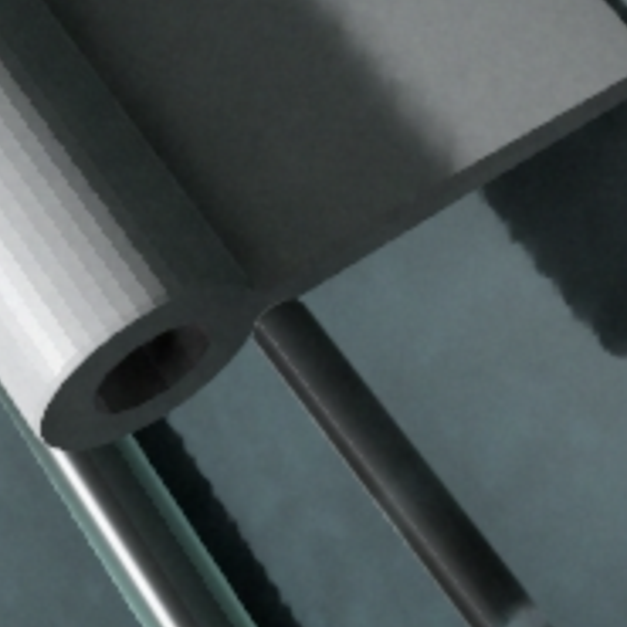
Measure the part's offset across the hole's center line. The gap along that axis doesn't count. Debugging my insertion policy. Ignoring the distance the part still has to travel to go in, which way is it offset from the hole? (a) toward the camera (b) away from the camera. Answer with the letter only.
a

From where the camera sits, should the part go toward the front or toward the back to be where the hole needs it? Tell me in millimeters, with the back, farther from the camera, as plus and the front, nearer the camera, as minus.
+3 mm

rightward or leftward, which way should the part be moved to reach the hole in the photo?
leftward

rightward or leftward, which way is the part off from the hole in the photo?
rightward

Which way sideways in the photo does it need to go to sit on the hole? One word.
left
